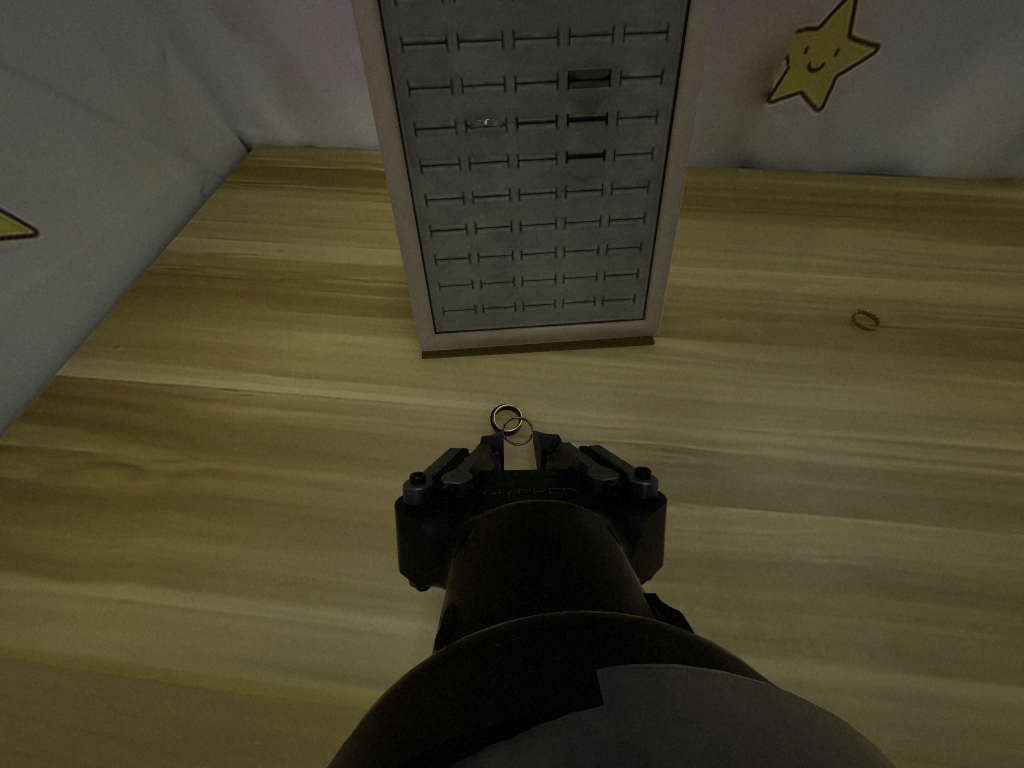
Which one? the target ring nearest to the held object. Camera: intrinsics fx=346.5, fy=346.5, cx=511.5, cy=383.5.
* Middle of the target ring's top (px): (507, 417)
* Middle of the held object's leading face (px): (517, 431)
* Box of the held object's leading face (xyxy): [502, 417, 533, 446]
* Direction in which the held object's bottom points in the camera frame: [-0.01, 0.54, 0.84]
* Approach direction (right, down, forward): [0.00, 0.49, 0.87]
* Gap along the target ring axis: 7.3 mm
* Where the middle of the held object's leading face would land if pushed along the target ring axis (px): (517, 435)
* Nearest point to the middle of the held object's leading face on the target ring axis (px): (507, 412)

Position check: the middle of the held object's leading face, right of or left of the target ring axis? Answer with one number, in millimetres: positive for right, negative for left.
6.9

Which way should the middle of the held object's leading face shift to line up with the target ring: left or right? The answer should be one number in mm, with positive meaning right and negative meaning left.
-6.9

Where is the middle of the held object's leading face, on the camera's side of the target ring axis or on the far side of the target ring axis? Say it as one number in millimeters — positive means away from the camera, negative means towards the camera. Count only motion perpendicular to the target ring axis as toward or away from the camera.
-14.0
